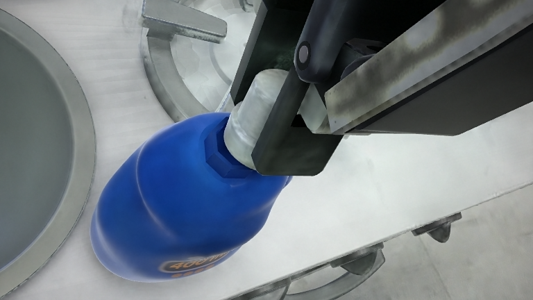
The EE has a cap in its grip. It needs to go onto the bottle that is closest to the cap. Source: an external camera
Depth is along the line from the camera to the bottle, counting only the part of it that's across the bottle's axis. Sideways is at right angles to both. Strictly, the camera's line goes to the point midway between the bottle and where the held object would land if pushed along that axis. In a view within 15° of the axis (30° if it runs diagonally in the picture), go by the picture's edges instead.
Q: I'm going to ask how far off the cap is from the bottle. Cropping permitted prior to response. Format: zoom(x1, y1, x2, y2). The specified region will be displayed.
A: zoom(170, 50, 330, 210)
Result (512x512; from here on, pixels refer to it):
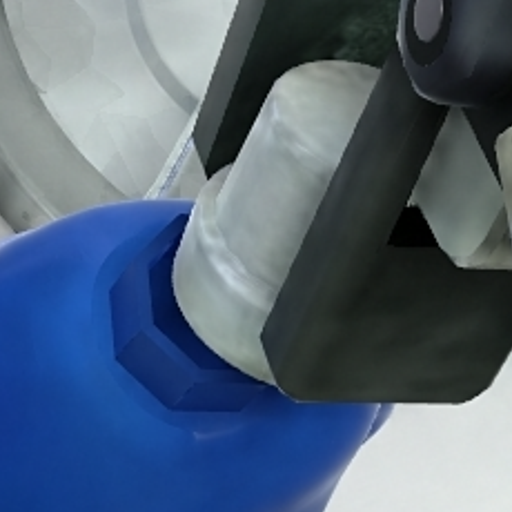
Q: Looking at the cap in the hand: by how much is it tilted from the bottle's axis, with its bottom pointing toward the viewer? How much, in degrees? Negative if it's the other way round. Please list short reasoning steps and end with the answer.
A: Bottom at (292, 304)
10 mm back along its center line: (324, 230)
If it were straight, that would be at (332, 263)
The difference has a component of 22.4 px away from the viewer
At about 8.65 px/mm, that's 22.4 / 8.65 = 2.6 mm
Its tail end leans asin(2.6 / 10) = 15° that way, so its bottom points toward the viewer
So: 15
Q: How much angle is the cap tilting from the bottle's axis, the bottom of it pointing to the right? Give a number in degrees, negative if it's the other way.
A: 15
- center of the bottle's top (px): (223, 298)
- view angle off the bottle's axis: 32°
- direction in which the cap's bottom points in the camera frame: [-0.31, 0.70, 0.65]
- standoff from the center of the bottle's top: 6.3 mm
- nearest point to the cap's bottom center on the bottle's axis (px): (245, 273)
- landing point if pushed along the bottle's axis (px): (268, 328)
